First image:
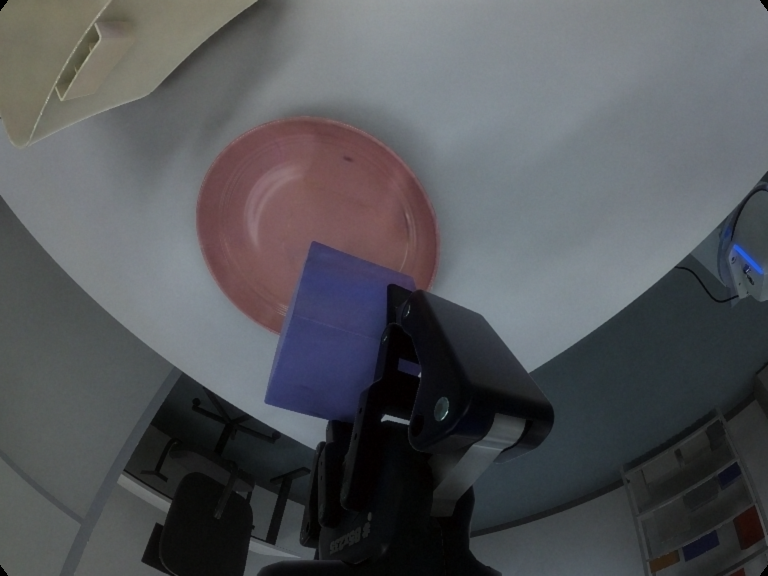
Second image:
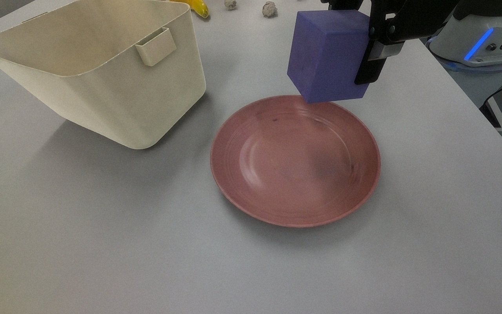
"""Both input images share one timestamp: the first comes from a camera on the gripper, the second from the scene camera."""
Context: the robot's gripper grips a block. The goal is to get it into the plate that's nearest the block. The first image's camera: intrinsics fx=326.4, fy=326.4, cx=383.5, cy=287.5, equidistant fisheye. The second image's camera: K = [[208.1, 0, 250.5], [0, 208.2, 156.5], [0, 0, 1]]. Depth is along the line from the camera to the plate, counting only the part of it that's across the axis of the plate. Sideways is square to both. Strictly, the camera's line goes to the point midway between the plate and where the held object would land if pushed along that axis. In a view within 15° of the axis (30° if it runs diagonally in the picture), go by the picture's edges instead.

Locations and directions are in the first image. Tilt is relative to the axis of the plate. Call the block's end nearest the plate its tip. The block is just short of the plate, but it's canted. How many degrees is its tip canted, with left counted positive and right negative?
+8°

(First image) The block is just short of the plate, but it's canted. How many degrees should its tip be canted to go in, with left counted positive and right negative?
-8°

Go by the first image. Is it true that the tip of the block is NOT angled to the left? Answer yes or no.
no

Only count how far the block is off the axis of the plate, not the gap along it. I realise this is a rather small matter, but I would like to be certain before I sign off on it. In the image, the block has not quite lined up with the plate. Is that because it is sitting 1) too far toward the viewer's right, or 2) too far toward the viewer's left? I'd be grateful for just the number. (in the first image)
1

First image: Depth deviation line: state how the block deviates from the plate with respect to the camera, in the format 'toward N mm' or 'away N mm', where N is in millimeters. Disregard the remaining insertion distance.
toward 21.5 mm

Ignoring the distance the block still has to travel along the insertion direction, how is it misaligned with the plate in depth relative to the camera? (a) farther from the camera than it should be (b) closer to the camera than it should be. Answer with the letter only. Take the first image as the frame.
b

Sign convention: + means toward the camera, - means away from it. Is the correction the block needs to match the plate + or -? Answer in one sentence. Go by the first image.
The correction is -.

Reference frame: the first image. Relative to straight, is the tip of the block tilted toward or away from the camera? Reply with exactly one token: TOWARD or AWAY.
AWAY

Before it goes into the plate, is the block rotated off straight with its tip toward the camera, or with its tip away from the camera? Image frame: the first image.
It's rotated with its tip away from the camera.
